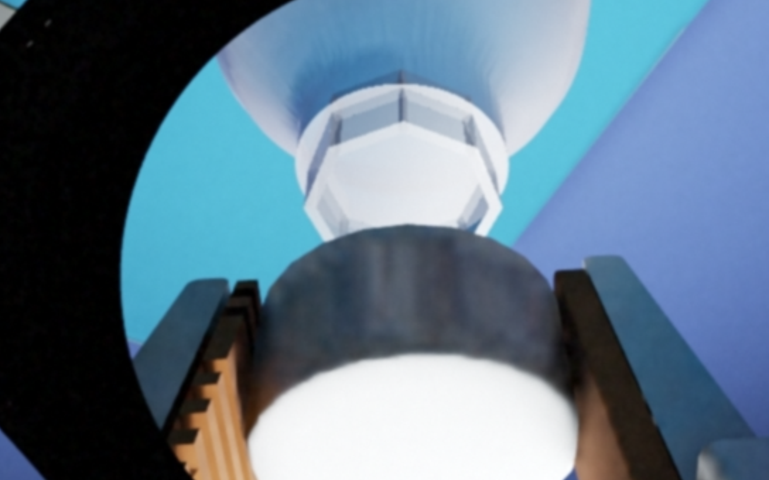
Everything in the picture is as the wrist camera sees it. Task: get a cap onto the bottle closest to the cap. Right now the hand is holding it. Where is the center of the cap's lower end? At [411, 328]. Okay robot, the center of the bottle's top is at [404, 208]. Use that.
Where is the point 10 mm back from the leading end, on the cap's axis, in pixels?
[414, 408]

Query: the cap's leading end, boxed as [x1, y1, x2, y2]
[259, 215, 559, 416]

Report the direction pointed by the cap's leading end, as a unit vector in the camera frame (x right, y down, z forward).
[-0.08, -0.75, 0.65]

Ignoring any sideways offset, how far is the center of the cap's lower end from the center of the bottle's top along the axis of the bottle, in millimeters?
26 mm

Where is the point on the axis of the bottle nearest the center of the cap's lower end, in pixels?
[408, 363]

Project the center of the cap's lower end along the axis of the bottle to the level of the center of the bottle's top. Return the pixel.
[407, 174]

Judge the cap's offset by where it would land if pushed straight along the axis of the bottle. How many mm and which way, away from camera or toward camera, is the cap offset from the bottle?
5 mm toward the camera.

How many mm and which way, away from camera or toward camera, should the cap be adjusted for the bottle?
5 mm away from the camera.

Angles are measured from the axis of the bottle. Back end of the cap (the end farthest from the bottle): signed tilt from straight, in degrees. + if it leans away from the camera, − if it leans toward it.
3°

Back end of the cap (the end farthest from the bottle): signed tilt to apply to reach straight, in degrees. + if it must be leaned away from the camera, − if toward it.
-3°
